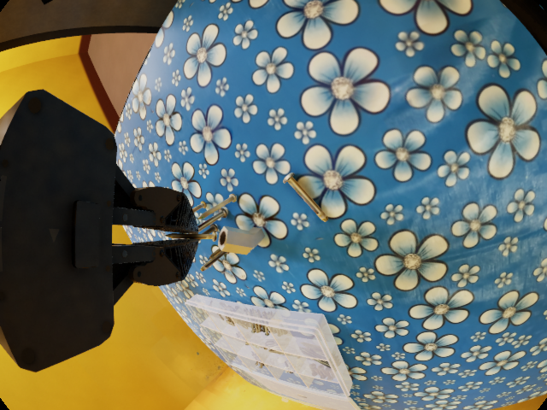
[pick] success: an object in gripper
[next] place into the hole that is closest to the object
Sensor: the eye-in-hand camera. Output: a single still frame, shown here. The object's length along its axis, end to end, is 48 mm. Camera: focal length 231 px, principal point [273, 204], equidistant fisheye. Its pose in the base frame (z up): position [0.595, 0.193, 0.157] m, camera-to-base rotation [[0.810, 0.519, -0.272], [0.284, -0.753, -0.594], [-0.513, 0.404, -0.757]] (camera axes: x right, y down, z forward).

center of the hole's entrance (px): [222, 238]
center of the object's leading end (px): [216, 236]
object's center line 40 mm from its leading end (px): [174, 235]
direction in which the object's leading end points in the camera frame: [0.83, 0.07, 0.55]
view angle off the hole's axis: 68.1°
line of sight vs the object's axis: 70.4°
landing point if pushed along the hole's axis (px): [221, 237]
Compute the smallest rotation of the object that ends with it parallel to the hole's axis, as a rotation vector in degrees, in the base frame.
[-6, -6, -3]
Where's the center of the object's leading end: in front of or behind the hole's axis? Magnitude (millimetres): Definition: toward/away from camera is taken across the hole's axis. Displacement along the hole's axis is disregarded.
Can't tell exactly from this view: probably between 5.0 mm in front and 6.0 mm behind. A closer look or another angle would help.
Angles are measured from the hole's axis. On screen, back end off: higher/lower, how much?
Lower, 9.4°
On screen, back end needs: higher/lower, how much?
Higher, 9.4°
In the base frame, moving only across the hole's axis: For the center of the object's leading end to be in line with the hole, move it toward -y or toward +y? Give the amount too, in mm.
+y, 2.0 mm
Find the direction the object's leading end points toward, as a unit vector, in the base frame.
[0.56, -0.14, -0.82]
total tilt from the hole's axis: 9.4°
